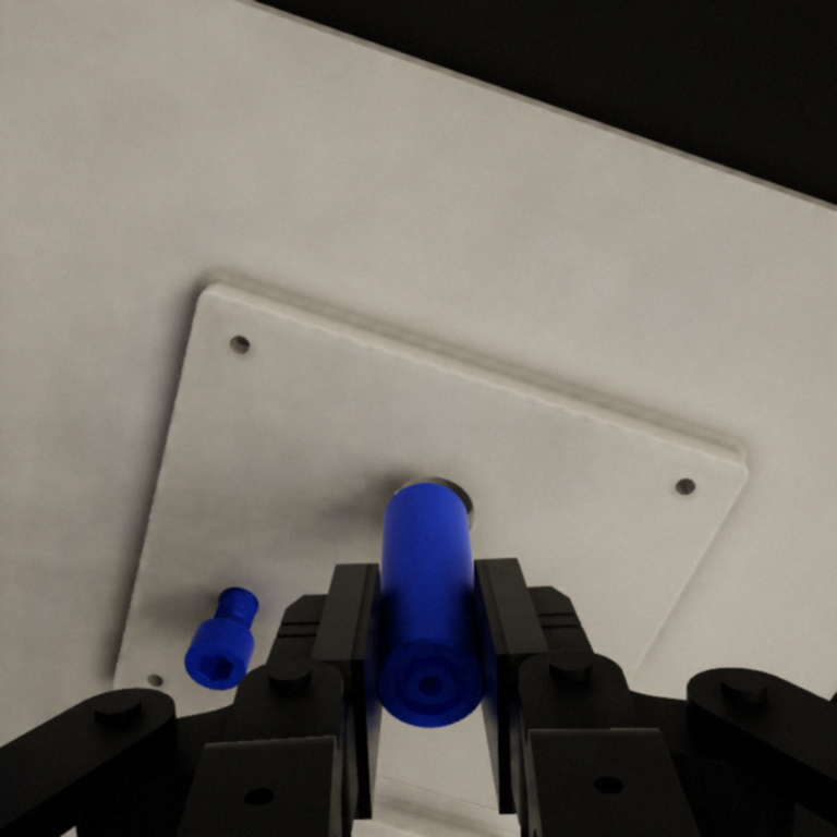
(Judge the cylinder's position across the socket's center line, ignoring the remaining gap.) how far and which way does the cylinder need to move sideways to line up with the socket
1 mm right
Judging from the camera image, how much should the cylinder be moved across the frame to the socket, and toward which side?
1 mm toward the right
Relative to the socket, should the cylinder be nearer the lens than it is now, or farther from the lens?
Farther
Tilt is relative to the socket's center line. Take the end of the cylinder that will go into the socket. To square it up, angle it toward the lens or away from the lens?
Toward the lens
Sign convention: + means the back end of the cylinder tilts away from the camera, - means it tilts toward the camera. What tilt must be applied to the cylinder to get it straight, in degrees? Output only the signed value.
+5
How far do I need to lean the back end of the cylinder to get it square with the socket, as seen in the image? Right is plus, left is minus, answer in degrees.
-4°
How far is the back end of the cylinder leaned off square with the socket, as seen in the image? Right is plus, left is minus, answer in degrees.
4°
